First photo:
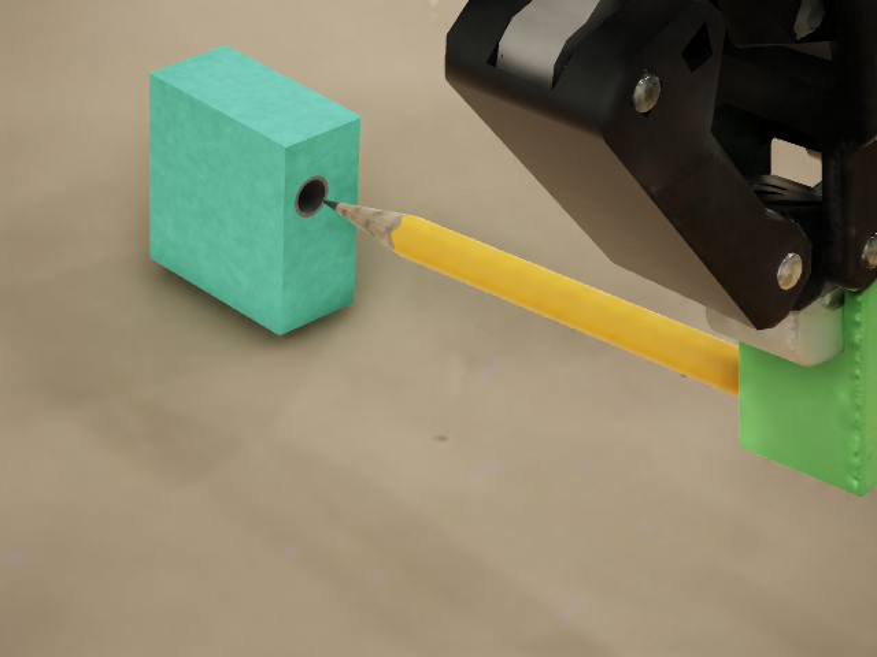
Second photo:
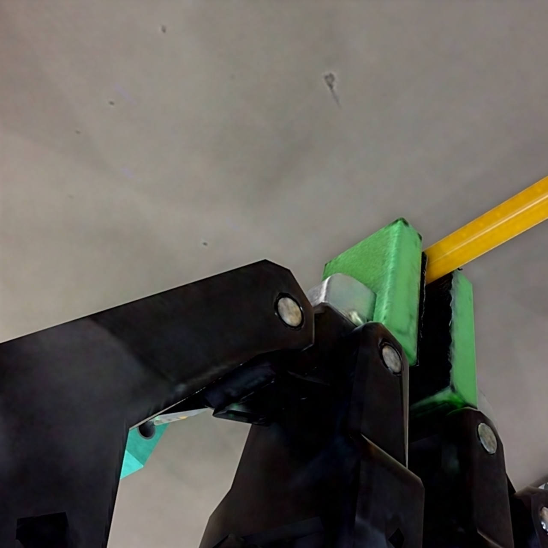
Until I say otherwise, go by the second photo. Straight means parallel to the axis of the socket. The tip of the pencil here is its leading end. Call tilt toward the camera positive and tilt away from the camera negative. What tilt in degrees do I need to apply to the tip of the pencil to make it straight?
+5°
